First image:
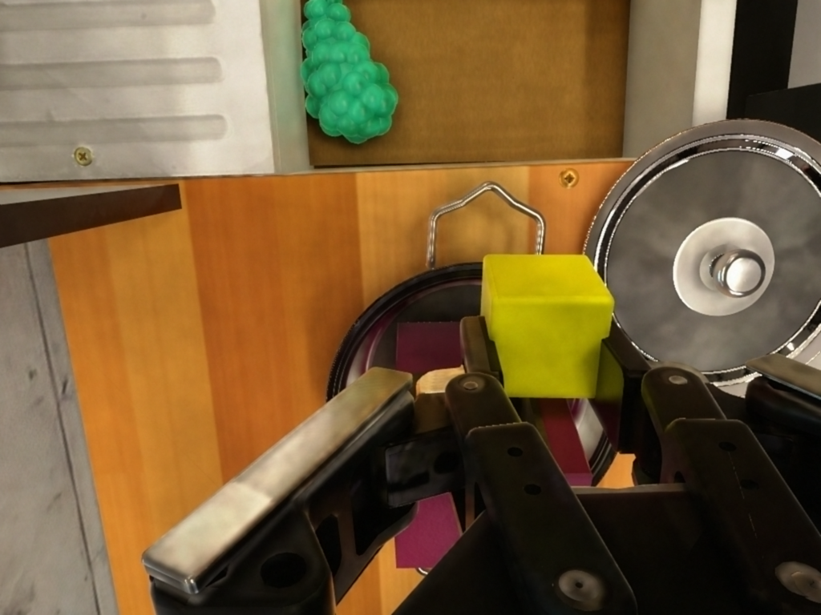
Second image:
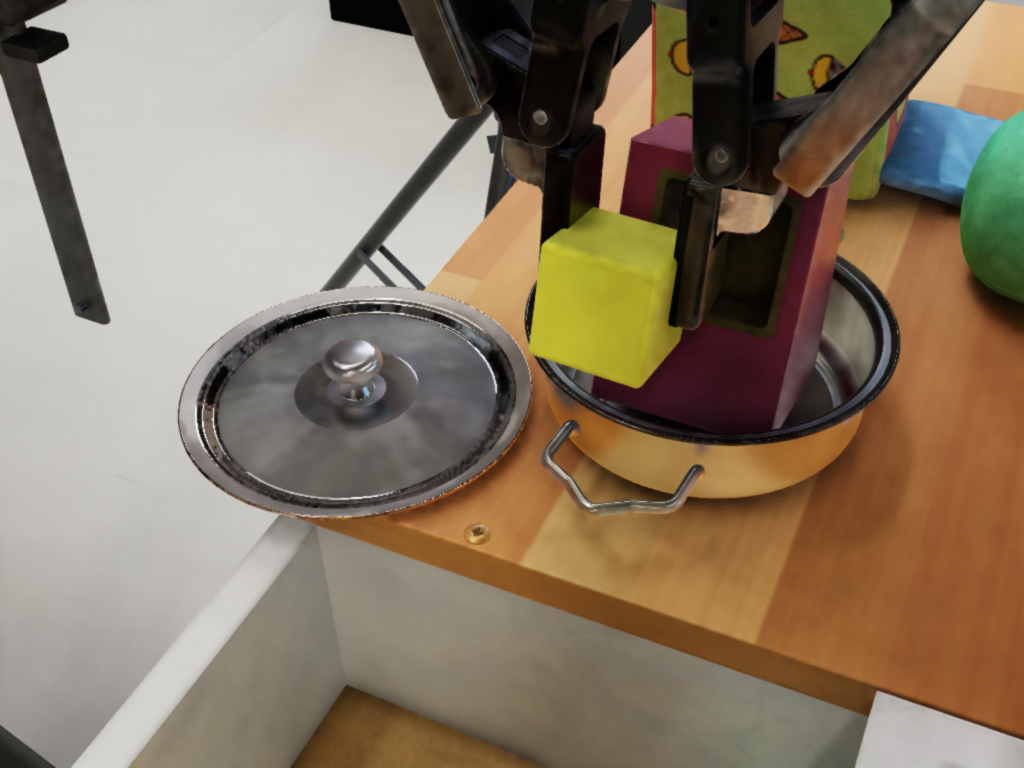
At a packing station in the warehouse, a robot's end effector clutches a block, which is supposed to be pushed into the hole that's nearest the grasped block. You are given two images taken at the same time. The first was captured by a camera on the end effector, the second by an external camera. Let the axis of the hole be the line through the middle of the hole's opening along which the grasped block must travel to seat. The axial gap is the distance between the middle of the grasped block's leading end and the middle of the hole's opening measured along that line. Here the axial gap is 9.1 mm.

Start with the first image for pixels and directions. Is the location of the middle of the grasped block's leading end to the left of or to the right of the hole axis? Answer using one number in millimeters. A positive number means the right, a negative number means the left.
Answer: +15.5

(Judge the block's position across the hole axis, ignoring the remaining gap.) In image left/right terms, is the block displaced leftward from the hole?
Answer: No

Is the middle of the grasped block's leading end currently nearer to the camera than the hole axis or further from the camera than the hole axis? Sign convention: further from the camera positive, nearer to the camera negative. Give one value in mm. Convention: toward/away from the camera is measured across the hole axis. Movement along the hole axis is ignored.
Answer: +9.9

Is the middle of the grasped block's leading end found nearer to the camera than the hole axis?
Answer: No

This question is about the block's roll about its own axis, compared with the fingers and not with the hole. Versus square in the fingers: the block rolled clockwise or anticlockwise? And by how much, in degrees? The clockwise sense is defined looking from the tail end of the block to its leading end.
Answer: Clockwise, 1.3 deg

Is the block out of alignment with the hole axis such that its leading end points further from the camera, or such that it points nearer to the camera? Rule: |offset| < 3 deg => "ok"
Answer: Nearer

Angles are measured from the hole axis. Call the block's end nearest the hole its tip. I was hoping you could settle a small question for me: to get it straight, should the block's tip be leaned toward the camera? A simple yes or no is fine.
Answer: No

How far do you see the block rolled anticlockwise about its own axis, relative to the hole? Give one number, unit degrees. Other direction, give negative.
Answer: -1.5

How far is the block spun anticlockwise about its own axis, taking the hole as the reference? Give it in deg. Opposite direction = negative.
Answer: -1.5
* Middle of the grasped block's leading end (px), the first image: [534, 369]
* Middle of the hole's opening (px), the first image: [475, 412]
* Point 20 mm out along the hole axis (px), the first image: [477, 353]
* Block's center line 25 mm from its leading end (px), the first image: [542, 288]
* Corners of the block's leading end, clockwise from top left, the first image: [478, 342], [575, 343], [600, 400], [486, 399]
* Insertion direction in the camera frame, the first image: [0.03, 0.85, 0.52]
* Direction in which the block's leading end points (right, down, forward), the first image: [0.01, 0.90, 0.45]
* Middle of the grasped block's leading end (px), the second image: [635, 273]
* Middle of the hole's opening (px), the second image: [716, 253]
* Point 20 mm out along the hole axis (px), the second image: [693, 275]
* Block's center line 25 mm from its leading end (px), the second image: [597, 311]
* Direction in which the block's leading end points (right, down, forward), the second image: [0.44, -0.42, 0.80]
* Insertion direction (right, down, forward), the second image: [0.42, -0.35, 0.84]
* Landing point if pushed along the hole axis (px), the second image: [647, 264]
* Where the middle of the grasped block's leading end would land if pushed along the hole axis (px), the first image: [531, 394]

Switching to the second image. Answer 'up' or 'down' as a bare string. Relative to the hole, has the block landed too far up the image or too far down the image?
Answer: down
